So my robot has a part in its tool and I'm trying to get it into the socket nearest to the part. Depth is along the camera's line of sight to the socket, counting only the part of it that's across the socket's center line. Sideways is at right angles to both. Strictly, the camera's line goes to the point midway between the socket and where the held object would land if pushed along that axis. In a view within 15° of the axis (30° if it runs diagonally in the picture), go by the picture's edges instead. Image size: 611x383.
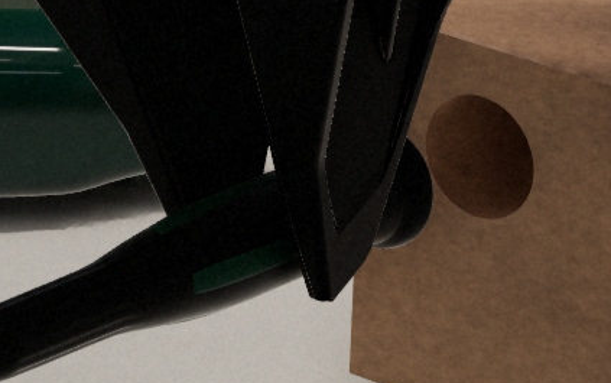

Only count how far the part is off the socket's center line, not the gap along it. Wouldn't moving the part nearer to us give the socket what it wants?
No
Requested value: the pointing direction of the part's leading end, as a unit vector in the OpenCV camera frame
[0.53, -0.23, 0.81]
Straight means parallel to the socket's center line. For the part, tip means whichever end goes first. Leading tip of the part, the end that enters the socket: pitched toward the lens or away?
Away
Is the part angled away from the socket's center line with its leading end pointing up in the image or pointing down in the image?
down
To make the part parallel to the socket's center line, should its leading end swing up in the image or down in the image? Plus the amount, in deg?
3 deg up
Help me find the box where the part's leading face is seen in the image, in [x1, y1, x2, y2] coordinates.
[335, 121, 438, 243]
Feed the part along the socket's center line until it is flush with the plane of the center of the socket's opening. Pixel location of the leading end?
(489, 128)
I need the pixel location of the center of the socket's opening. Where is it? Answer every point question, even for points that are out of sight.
(479, 157)
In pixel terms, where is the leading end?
(386, 182)
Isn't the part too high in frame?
Yes
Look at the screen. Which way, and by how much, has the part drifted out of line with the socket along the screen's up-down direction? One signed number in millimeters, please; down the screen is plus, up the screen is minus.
-3.2 mm
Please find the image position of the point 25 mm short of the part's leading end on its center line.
(288, 223)
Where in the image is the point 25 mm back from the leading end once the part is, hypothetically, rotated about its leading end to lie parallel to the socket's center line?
(286, 235)
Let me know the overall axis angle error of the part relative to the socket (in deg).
5
